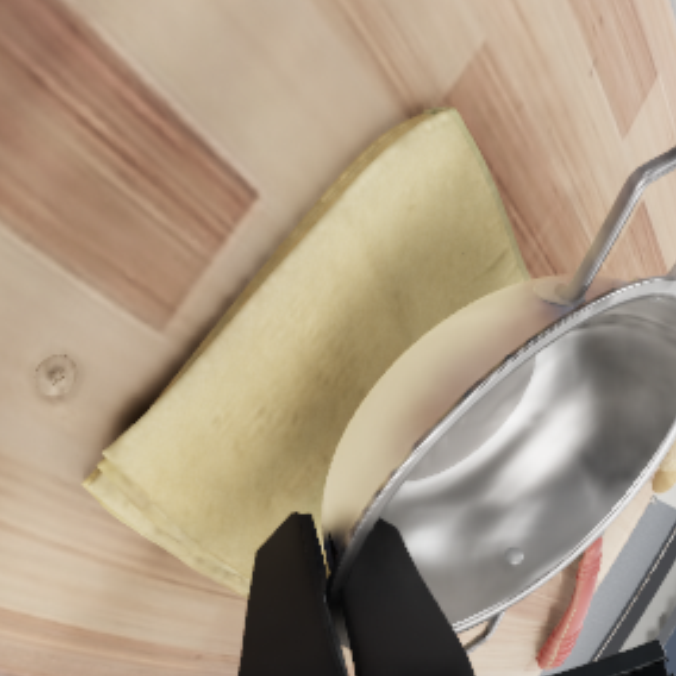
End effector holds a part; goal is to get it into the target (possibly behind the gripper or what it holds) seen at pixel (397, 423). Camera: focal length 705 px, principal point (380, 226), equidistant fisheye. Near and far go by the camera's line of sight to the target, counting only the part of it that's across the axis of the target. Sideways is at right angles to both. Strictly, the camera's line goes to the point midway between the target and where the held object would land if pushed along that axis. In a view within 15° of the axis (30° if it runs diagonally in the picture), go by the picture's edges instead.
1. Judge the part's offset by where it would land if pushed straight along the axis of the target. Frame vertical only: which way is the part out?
Toward the top
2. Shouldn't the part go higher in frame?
No
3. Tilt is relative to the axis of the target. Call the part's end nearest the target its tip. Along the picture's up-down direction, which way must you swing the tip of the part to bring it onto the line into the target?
Downward
